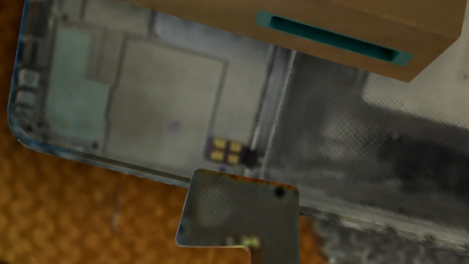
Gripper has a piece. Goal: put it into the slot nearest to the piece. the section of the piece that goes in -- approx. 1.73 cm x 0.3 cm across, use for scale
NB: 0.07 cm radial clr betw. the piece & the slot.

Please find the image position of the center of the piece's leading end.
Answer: (243, 173)
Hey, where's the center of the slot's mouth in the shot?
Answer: (333, 39)
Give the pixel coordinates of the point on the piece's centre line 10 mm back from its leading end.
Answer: (240, 245)
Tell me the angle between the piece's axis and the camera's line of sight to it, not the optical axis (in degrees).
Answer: 77°
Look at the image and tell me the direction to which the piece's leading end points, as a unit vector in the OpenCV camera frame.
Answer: [0.02, -0.95, 0.31]
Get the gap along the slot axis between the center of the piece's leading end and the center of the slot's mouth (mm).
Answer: 21 mm
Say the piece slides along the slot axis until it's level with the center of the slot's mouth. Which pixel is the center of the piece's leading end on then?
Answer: (278, 38)
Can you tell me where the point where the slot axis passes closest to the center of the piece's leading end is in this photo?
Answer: (299, 181)
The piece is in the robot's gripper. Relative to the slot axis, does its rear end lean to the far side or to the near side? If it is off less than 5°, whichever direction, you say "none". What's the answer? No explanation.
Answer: none
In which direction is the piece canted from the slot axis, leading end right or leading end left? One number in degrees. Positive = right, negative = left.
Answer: -12
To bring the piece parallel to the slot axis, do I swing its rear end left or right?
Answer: Left
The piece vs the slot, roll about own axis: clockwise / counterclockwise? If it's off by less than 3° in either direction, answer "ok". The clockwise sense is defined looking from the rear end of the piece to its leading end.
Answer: Clockwise
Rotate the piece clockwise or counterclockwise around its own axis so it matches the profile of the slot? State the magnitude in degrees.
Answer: Counterclockwise, 5°
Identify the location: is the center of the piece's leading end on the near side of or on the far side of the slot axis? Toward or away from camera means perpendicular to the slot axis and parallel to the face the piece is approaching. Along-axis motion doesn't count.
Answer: Far side
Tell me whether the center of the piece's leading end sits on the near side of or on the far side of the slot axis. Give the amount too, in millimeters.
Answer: Far side, 5 mm
